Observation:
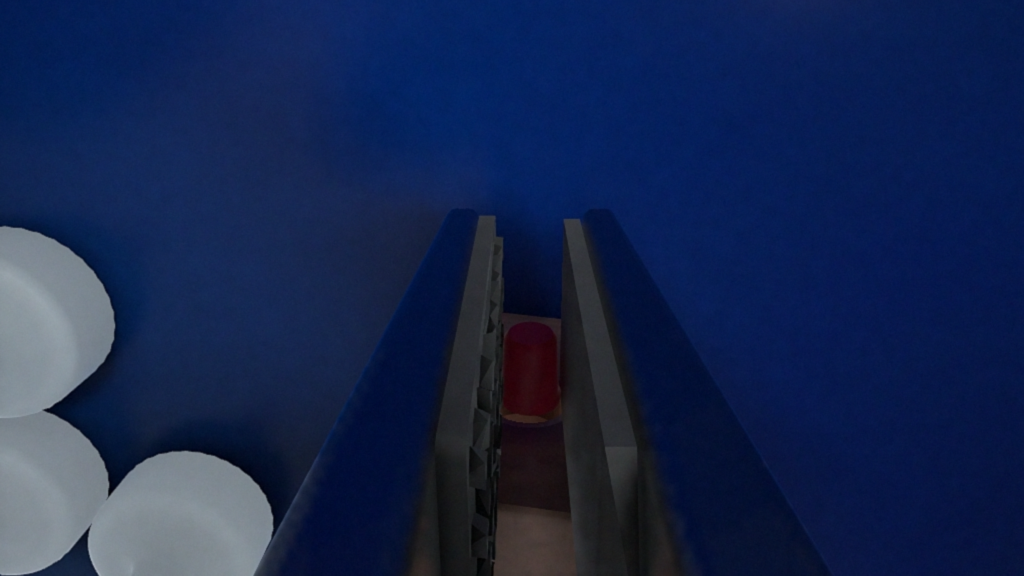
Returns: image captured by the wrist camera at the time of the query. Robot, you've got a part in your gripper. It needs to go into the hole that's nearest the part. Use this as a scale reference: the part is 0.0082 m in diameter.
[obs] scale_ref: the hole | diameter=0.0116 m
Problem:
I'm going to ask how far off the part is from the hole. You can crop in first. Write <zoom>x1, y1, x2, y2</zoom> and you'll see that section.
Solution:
<zoom>390, 260, 640, 510</zoom>
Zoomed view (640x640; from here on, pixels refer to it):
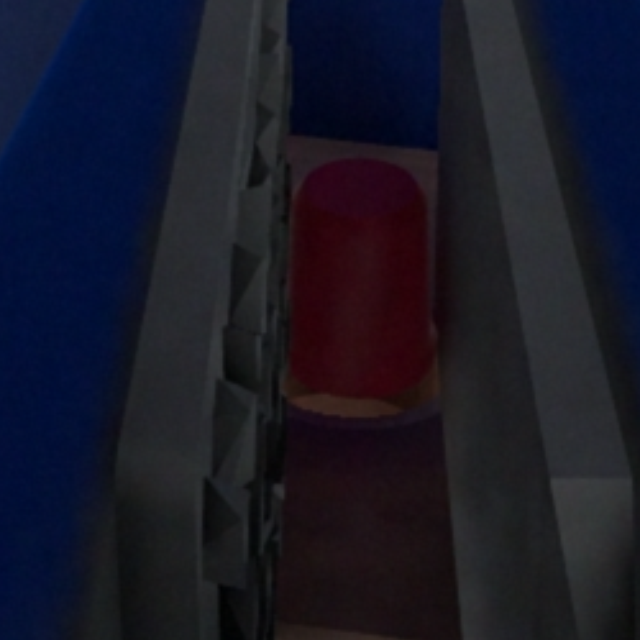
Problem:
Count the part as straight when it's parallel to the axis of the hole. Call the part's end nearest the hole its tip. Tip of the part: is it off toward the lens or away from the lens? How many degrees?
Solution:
Away from the lens, 4.7°
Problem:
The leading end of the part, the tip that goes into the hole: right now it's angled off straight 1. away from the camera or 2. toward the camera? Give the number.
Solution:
1
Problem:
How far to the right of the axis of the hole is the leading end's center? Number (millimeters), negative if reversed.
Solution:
0.5
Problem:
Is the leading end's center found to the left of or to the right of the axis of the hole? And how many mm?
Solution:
0.5 mm right
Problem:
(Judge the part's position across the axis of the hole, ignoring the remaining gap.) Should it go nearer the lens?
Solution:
No
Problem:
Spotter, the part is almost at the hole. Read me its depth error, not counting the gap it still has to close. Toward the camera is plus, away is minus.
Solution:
+7.9 mm
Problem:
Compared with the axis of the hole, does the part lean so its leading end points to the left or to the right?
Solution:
right
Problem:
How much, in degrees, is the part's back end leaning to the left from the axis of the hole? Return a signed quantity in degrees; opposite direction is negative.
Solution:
3.3
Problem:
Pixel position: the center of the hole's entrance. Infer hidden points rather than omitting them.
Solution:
(348, 360)
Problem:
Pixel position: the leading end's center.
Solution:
(358, 351)
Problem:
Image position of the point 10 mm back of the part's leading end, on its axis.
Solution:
(359, 187)
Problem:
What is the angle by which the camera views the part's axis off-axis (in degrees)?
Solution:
54.1
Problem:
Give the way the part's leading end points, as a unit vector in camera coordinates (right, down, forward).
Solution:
[0.00, 0.89, 0.45]
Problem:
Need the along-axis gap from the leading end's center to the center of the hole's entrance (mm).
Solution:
5.4
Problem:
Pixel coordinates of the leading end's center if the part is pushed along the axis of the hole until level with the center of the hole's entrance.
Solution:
(351, 438)
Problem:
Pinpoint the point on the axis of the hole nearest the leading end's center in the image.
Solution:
(355, 277)
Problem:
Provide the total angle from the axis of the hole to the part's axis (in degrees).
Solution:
5.7
